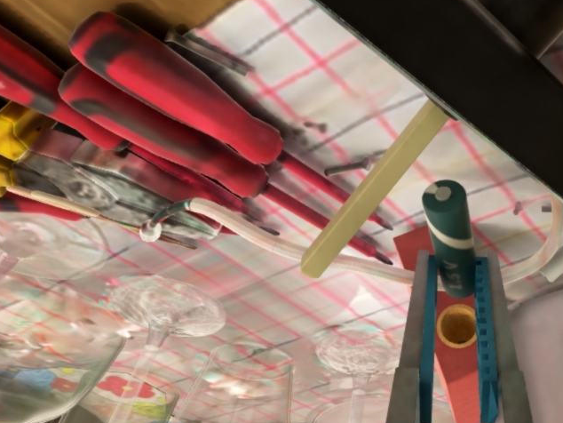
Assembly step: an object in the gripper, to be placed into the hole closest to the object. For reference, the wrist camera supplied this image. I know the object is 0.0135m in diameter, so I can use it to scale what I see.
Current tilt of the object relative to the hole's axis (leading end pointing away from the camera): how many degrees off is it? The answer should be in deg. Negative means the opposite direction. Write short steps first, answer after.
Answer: Leading end at [461, 281]
30 mm back along its center line: [450, 229]
If it were straight, that would be at [452, 229]
The difference has a component of 0.9 px further from the camera
At about 2.59 px/mm, that's 0.9 / 2.59 = 0.3 mm
Its rear end leans asin(0.3 / 30) = 1° that way, so its leading end points nearer to the camera
So: -1
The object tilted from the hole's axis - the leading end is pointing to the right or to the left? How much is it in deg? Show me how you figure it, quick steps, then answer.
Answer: Leading end at [461, 281]
30 mm back along its center line: [450, 229]
If it were straight, that would be at [452, 229]
The difference has a component of 1.8 px to the left
At about 3.13 px/mm, that's 1.8 / 3.13 = 0.6 mm
Its rear end leans asin(0.6 / 30) = 1° that way, so its leading end points to the right
So: right, 1 degree
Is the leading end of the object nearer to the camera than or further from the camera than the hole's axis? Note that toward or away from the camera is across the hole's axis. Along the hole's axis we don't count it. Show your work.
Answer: Leading end at [461, 281], hole at [458, 325]
Gap along the axis ≈ 35.6 mm
Pushed straight in, it lands at [469, 330]
Its miss has a component of 7.2 px nearer to the camera
Scale that way ≈ 2.45 px/mm
Offset = 7.2 / 2.45 = 2.9 mm
So: nearer
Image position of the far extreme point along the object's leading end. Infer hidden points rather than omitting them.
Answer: [458, 265]
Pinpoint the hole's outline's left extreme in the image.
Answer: [440, 328]
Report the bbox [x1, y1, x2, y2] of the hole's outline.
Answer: [440, 307, 477, 343]
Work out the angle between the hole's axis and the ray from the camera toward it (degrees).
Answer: 27 degrees
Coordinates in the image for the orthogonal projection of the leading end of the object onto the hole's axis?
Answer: [449, 276]
